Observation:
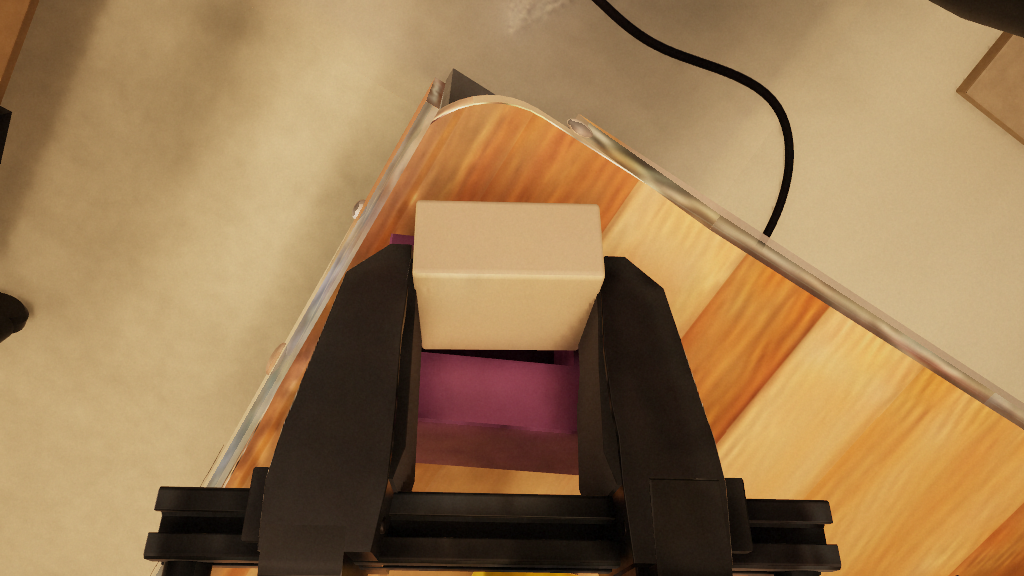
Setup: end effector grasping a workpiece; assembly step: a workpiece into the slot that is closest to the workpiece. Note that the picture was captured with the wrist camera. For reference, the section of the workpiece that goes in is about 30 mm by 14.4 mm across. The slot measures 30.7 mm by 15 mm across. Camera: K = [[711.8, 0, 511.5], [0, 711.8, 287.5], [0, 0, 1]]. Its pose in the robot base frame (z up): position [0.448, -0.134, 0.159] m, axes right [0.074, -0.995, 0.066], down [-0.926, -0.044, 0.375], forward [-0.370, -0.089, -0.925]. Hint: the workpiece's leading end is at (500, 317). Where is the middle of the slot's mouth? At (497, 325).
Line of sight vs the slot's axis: 31 degrees
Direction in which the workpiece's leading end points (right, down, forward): [-0.06, 0.45, 0.89]

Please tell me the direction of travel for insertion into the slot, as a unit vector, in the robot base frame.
[-0.82, 0.06, -0.57]
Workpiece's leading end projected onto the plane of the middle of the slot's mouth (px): (498, 324)

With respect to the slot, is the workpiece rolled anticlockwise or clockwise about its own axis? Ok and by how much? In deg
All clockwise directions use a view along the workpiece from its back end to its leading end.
Anticlockwise, 3 degrees

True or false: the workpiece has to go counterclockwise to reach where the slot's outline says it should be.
False.
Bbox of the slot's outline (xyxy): [417, 285, 573, 366]
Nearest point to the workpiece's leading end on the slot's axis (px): (499, 318)

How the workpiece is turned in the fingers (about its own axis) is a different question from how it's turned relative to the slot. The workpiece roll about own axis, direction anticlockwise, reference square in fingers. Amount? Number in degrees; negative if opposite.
1

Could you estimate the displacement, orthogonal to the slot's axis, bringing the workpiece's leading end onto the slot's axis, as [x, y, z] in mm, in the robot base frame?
[-0.1, 0.1, 0.1]

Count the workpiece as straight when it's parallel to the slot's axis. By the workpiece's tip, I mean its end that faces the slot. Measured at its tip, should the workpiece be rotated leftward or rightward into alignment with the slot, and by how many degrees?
Leftward, 4°

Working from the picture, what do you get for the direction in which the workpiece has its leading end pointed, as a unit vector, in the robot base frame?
[-0.75, -0.04, -0.66]

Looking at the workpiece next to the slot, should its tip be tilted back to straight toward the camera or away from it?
Its tip should be tilted back toward the camera.

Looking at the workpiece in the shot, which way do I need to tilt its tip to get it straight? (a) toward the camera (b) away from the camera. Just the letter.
a
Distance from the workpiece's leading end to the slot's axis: 0.2 mm
